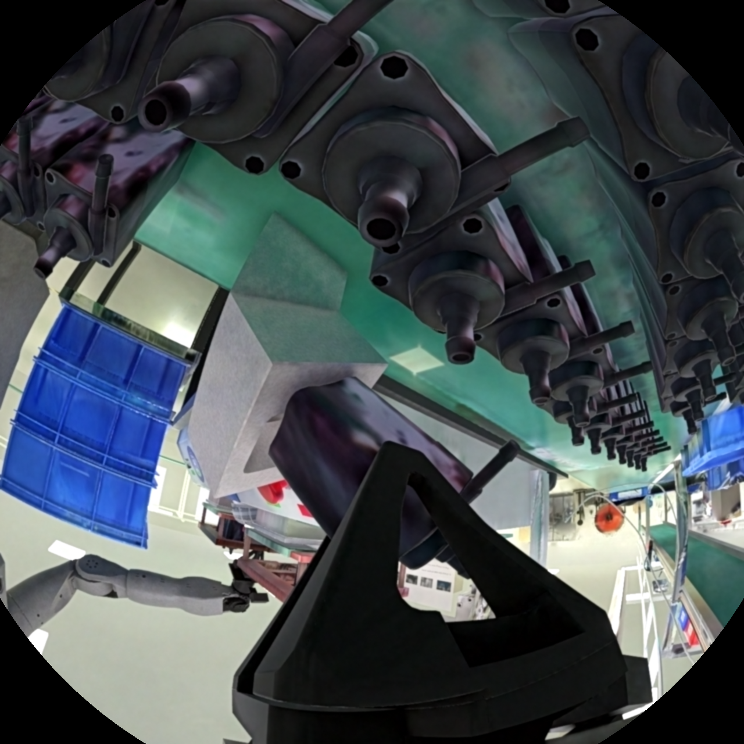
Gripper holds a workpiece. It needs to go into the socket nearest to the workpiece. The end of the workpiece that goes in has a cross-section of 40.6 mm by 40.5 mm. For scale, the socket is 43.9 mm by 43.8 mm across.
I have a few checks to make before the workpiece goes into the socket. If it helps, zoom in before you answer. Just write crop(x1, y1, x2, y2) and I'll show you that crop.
crop(190, 220, 630, 660)
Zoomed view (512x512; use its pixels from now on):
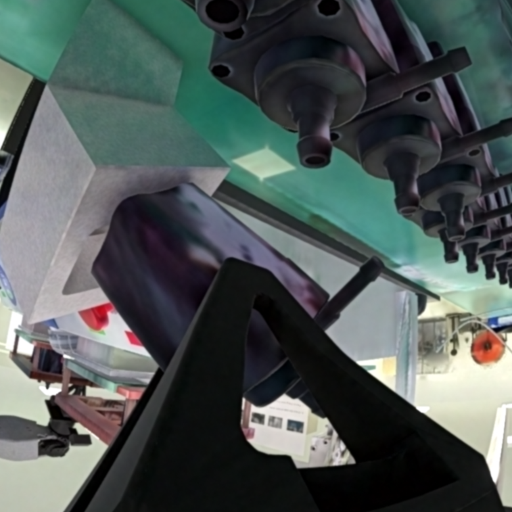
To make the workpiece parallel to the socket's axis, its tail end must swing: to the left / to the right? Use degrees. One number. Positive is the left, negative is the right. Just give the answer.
7
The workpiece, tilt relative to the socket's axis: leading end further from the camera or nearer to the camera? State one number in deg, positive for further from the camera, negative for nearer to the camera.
-2
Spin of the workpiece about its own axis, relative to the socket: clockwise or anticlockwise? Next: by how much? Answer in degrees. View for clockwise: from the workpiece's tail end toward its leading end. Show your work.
Across its leading end, its midline runs from (125, 261) to (162, 186)
Matched to the socket, that would run from (123, 262) to (164, 186)
So it's rolled about 3° anticlockwise
Answer: 3 deg anticlockwise
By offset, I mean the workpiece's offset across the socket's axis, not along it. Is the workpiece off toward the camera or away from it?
toward
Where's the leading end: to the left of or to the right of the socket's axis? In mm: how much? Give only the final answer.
13.4 mm right
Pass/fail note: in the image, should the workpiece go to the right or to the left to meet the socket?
To the left
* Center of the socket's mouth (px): (119, 257)
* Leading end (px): (141, 227)
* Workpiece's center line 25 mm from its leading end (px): (189, 277)
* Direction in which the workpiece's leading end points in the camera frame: [-0.69, -0.62, 0.38]
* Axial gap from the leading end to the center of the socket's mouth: 4.0 mm
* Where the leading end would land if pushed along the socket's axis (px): (136, 219)
